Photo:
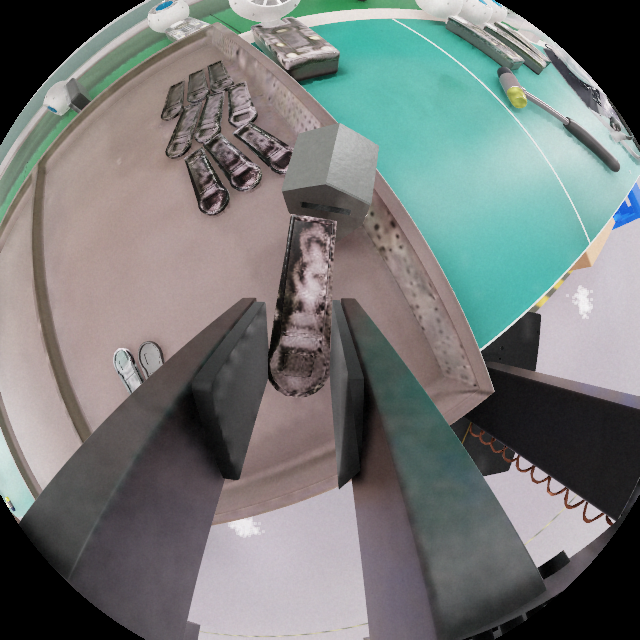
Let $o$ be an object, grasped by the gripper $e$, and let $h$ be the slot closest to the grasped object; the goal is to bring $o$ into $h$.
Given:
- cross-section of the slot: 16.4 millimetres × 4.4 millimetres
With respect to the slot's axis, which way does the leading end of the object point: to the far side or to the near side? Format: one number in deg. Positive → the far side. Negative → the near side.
0
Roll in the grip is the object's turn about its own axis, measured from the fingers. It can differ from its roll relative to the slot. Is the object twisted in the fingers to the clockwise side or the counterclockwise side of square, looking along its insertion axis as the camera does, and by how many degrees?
the clockwise side, 10 degrees
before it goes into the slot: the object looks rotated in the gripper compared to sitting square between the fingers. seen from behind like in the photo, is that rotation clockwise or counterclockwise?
clockwise
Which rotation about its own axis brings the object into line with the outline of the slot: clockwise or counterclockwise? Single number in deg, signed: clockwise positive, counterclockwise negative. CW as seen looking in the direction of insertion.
-12
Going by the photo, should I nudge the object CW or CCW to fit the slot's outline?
Nudge it 12° CCW.
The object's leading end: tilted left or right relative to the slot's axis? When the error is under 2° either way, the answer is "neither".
Left
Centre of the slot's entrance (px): (325, 208)
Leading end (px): (313, 218)
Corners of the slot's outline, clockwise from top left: (300, 201), (351, 209), (349, 215), (301, 207)
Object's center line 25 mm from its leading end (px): (305, 296)
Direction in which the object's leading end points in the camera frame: [0.10, -1.00, -0.01]
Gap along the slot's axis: 4.7 mm
